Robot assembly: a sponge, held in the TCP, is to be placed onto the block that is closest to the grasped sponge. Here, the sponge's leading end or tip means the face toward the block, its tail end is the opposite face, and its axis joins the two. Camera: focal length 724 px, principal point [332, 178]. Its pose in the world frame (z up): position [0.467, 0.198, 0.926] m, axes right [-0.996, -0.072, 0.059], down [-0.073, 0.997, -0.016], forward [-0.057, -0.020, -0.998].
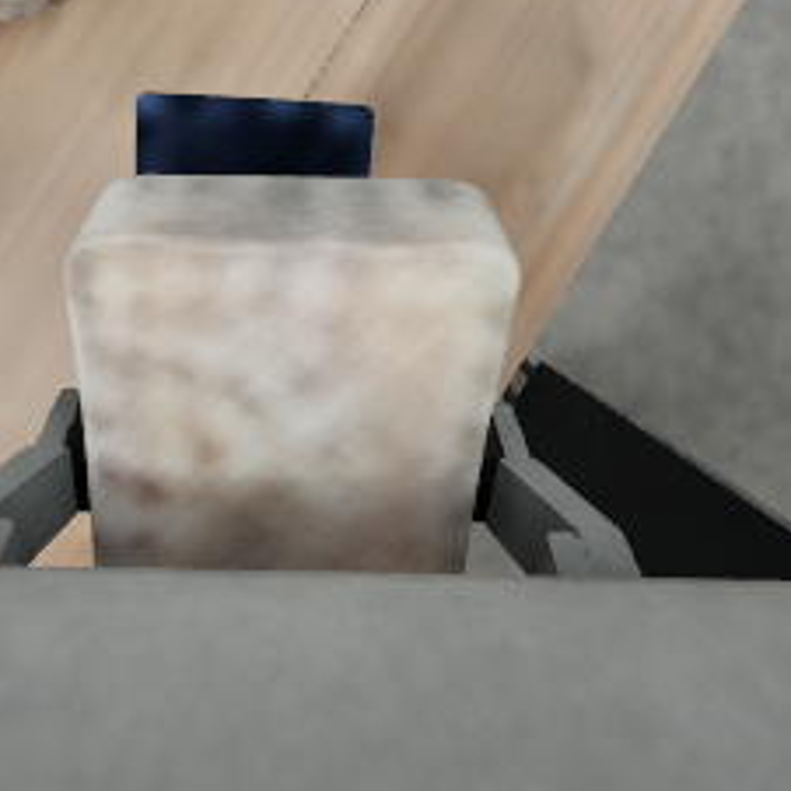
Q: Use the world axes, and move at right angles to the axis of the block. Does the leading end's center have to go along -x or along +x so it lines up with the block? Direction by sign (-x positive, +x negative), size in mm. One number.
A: -10.4
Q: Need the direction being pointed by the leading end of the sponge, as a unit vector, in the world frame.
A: [0.01, -0.44, -0.90]
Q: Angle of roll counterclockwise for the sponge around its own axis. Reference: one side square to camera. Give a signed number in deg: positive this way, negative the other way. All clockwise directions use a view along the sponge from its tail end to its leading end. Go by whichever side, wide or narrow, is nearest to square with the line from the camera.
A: 0
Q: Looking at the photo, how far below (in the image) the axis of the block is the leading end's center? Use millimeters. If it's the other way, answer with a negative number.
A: +10.4
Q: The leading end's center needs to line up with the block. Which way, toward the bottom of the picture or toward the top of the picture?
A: Up
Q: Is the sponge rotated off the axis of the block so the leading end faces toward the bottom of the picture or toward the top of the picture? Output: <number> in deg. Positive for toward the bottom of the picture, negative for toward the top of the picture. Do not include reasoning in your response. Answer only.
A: -26
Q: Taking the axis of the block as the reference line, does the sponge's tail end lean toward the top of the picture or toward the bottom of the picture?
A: Down
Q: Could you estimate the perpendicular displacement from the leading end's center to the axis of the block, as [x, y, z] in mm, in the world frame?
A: [10.4, -9.6, 0.0]
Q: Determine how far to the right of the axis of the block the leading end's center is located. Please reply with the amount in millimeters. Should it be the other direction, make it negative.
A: +9.7
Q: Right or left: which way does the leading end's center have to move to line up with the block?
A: Left
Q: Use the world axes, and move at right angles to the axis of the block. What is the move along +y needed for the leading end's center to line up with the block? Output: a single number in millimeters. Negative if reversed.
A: -9.6
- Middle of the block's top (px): [249, 339]
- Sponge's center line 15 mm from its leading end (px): [284, 467]
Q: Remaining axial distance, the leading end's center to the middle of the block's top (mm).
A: Can't tell exactly from nearly end-on: about 24 to 45 mm. A side view would settle it.
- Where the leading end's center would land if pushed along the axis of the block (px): [286, 379]
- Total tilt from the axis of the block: 26 degrees
